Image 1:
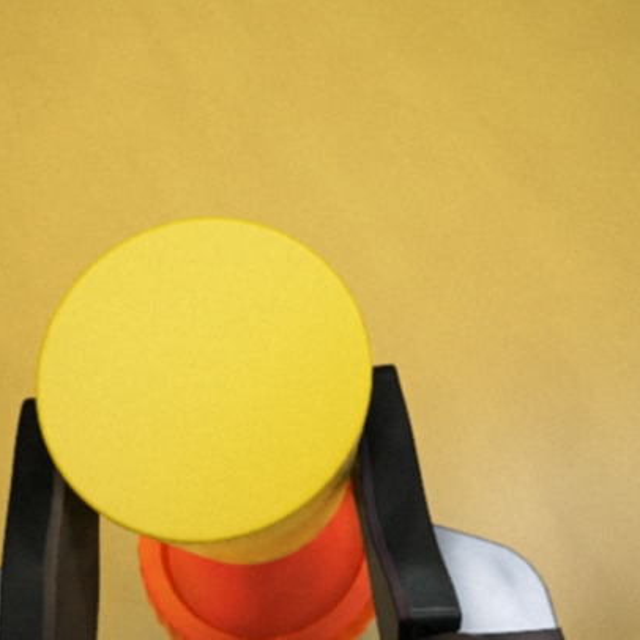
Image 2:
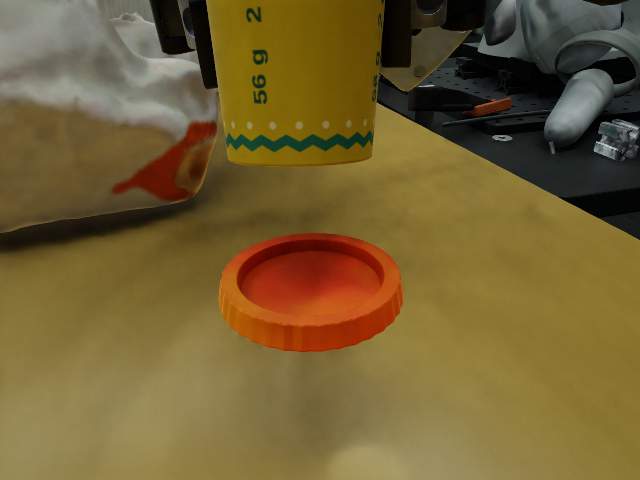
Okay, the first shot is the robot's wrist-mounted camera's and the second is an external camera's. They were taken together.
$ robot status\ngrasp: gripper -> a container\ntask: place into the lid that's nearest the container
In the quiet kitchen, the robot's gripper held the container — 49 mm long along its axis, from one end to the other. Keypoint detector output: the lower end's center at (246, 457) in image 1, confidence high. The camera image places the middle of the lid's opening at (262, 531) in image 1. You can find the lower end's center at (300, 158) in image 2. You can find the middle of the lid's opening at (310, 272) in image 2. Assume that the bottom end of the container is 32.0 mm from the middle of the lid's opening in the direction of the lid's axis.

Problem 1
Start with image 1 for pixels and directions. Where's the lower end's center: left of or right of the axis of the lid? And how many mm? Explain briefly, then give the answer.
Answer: Lower end at (246, 457), lid at (262, 531)
Gap along the axis ≈ 32.0 mm
Pushed straight in, it lands at (270, 529)
Its miss has a component of 8.4 px right
Scale that way ≈ 5.32 px/mm
Offset = 8.4 / 5.32 = 1.6 mm
Answer: 1.6 mm right
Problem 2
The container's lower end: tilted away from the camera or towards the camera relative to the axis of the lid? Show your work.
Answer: If it were straight, the container would be seen about 26° from end-on
It's seen about 14° from end-on
Its upper end leans 26 - 14 = 12° towards the camera, so its lower end points away from the camera
Answer: Away
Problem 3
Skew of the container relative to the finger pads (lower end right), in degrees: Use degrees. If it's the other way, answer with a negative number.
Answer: +3
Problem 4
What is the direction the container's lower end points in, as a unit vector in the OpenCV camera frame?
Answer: [0.09, 0.39, 0.92]
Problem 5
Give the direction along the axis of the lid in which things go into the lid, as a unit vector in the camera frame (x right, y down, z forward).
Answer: [0.12, 0.57, 0.81]
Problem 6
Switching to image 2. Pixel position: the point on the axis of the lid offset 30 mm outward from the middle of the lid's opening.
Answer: (307, 166)
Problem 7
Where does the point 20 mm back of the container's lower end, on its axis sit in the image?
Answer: (298, 71)
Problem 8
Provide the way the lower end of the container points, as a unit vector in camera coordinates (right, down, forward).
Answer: [0.02, 0.97, 0.26]
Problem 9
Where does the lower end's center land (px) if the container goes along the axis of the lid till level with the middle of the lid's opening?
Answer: (304, 272)
